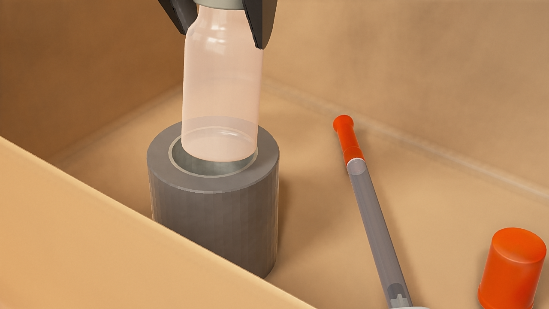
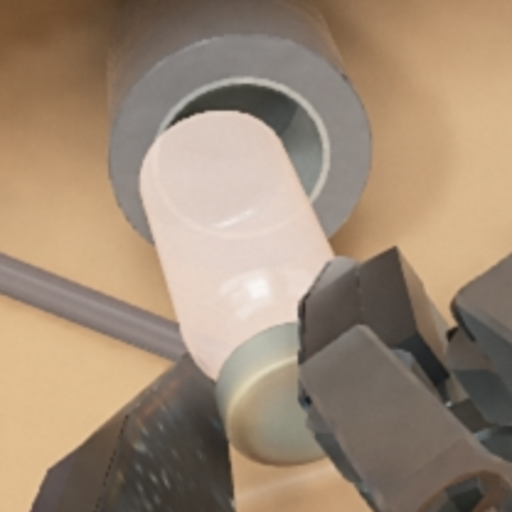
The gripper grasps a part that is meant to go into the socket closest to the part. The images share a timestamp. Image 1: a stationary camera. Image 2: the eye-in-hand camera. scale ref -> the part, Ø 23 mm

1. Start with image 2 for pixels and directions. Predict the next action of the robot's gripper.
Tilt the part's back end 7° left and 11° towards the camera, pivoting on its leading end. Shift the part 5 mm right and 2 mm away from the camera. Then slide it straight in.

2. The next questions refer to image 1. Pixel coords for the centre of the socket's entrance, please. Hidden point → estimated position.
(213, 150)

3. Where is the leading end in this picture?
(218, 148)

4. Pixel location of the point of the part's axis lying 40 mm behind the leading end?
(226, 20)

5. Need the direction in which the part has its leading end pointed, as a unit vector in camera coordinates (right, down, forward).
[-0.08, 0.92, 0.39]

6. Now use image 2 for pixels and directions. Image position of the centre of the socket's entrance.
(240, 160)

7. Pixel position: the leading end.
(210, 168)

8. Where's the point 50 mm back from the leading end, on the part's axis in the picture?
(300, 404)

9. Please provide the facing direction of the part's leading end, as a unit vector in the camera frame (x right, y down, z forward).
[-0.18, -0.57, 0.80]

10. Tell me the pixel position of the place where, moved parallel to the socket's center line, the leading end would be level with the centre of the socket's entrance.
(208, 156)

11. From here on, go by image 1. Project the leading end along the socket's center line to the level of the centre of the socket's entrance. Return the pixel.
(219, 159)

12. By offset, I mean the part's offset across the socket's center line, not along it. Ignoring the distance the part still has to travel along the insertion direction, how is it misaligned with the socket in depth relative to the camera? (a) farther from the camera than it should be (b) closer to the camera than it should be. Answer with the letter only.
b

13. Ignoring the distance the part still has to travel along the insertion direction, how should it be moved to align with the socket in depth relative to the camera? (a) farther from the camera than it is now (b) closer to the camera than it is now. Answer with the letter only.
a
